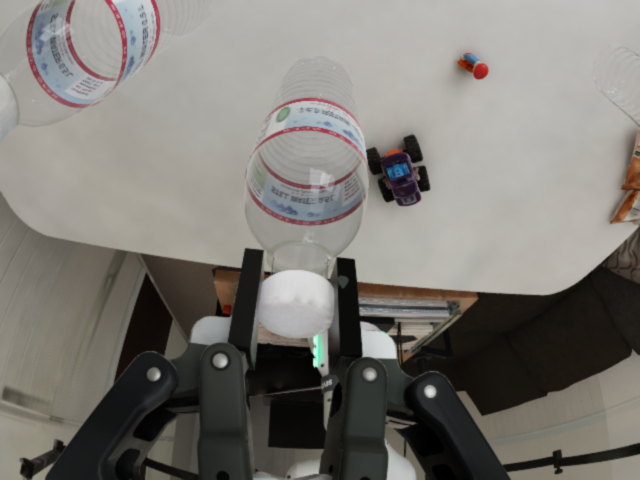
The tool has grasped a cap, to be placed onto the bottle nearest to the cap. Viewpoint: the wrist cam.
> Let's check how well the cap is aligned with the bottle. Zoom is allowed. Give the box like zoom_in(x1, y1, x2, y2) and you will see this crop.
zoom_in(240, 230, 360, 350)
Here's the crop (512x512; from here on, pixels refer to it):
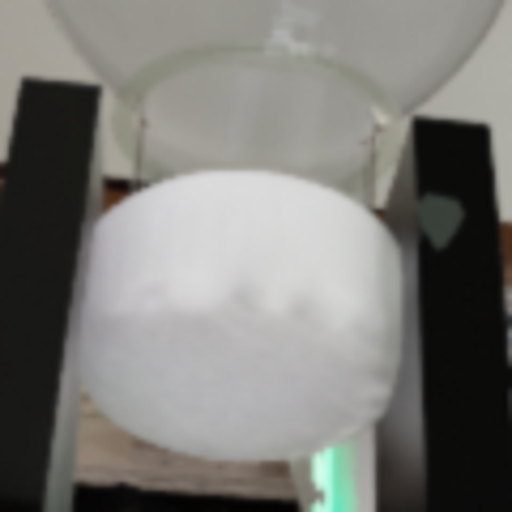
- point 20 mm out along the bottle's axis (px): (237, 433)
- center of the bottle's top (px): (250, 227)
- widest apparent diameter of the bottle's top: 246 px
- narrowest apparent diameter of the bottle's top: 123 px
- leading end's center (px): (243, 276)
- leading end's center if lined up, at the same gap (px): (246, 284)
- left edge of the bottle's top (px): (126, 218)
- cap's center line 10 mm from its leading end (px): (239, 370)
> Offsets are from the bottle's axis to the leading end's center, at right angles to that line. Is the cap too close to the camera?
Yes.
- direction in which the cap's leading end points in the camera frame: [-0.01, -0.67, 0.75]
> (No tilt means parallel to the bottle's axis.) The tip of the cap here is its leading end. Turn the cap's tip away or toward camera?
toward
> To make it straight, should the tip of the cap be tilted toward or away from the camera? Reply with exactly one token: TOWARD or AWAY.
TOWARD
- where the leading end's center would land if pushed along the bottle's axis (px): (247, 219)
